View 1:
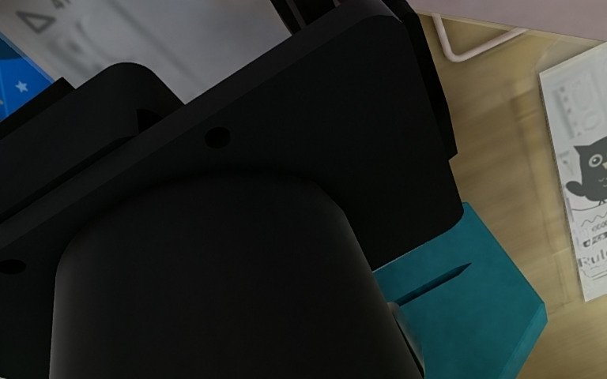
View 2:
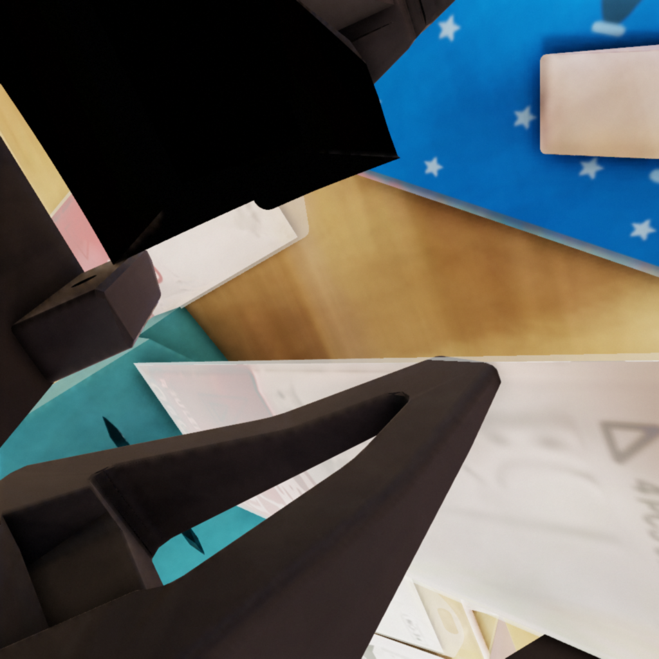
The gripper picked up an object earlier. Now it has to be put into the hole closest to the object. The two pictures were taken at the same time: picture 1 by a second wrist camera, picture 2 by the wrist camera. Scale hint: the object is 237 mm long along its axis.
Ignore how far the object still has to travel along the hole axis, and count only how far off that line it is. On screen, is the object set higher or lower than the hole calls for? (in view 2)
higher

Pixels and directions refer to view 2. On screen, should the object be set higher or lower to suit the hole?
lower

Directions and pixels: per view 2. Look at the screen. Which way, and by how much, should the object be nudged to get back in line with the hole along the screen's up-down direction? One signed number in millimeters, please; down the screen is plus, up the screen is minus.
+23.3 mm

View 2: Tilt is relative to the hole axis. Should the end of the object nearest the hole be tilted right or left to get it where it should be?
right

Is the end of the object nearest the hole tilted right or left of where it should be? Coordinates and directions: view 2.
left

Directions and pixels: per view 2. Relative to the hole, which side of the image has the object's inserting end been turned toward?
Left

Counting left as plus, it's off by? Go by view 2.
-12.6 mm

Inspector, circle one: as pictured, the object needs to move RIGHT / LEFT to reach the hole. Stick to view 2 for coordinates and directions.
Left

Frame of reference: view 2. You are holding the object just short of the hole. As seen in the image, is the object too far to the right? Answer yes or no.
Yes

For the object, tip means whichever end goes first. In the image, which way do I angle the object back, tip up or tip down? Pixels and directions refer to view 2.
Tip up

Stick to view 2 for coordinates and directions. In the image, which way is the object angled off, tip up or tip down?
Tip down

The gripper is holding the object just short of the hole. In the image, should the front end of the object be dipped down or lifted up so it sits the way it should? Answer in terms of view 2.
up
